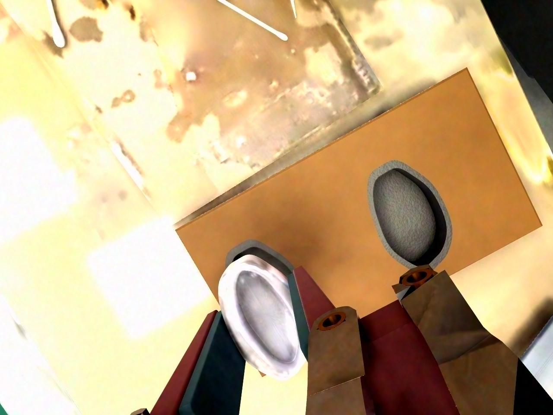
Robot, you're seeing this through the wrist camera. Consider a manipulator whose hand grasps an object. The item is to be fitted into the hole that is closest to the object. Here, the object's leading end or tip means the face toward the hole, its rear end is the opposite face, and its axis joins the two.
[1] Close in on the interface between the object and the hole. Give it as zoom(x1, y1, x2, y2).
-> zoom(150, 210, 340, 400)
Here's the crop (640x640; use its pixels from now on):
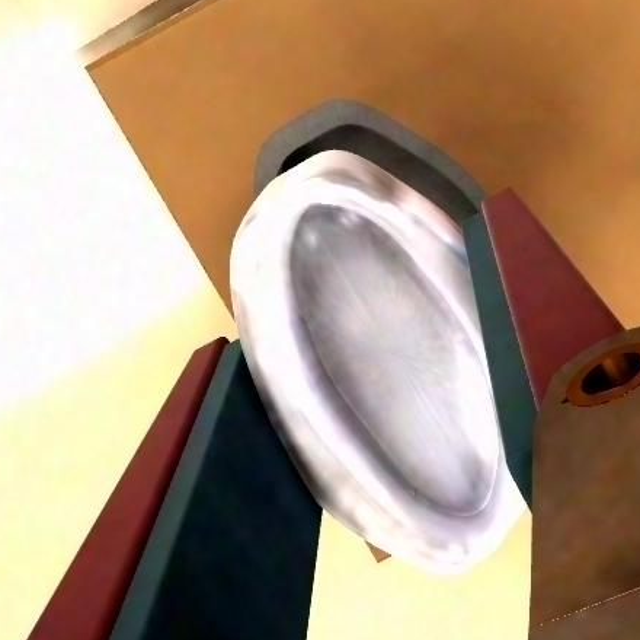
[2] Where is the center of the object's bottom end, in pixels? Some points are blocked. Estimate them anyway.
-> [394, 329]
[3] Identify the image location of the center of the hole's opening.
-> [401, 285]
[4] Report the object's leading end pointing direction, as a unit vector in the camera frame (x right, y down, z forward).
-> [-0.02, -0.06, 1.00]
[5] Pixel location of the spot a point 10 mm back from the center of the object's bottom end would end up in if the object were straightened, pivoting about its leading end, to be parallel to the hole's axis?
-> [393, 363]
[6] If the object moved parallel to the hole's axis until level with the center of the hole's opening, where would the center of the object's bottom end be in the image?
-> [395, 268]
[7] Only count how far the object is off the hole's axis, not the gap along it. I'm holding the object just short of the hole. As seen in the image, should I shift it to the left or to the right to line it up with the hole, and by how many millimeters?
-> To the right, 0.9 mm
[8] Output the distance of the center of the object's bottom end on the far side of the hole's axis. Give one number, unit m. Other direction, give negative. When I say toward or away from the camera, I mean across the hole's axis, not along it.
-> -0.0025
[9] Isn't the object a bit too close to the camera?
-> Yes
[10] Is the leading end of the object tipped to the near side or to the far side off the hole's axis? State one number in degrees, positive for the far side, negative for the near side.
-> +1.7
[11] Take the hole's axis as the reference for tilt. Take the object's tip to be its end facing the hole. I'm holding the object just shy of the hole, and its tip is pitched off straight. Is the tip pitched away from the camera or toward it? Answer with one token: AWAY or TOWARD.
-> AWAY
